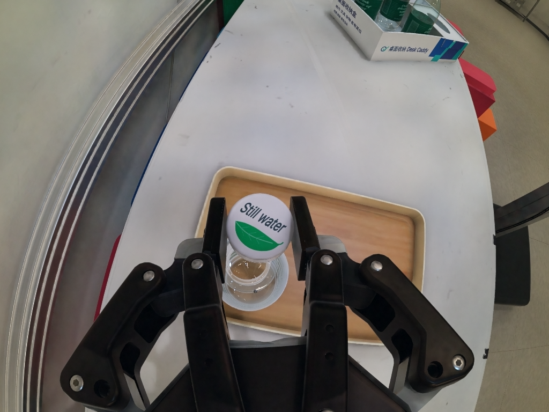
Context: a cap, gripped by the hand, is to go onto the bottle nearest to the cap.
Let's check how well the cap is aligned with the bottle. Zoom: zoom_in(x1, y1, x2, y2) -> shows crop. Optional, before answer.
zoom_in(180, 160, 330, 310)
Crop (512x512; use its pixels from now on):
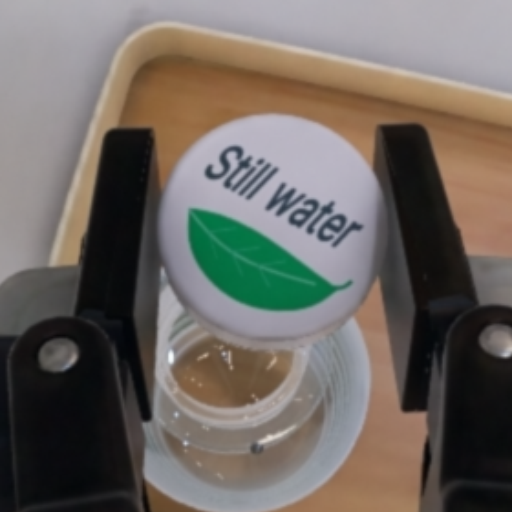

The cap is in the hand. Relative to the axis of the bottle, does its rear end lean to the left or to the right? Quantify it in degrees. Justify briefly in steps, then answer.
Lower end at (271, 243)
10 mm back along its center line: (272, 231)
If it were straight, that would be at (272, 226)
The difference has a component of 0.4 px to the left
At about 7.13 px/mm, that's 0.4 / 7.13 = 0.1 mm
Its rear end leans asin(0.1 / 10) = 1° that way, so its lower end points to the right
Answer: Left, 1 degree

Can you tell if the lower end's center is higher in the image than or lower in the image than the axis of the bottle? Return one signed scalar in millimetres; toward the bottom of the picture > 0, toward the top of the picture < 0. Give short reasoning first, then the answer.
Lower end at (271, 243), bottle at (227, 338)
Gap along the axis ≈ 5.6 mm
Pushed straight on, it lands at (270, 252)
Its miss has a component of 87.1 px toward the top of the picture
Scale that way ≈ 6.32 px/mm
Offset = 87.1 / 6.32 = 13.8 mm
Answer: -13.8

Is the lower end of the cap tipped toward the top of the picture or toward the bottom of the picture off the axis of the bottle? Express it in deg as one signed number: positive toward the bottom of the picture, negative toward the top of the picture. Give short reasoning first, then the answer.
Lower end at (271, 243)
10 mm back along its center line: (272, 231)
If it were straight, that would be at (272, 226)
The difference has a component of 4.7 px toward the bottom of the picture
At about 6.89 px/mm, that's 4.7 / 6.89 = 0.7 mm
Its rear end leans asin(0.7 / 10) = 4° that way, so its lower end points toward the top of the picture
Answer: -4
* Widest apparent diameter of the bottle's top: 166 px
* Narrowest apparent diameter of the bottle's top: 162 px
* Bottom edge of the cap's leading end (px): (269, 352)
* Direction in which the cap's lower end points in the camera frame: [-0.07, 0.27, 0.96]
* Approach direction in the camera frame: [-0.07, 0.33, 0.94]
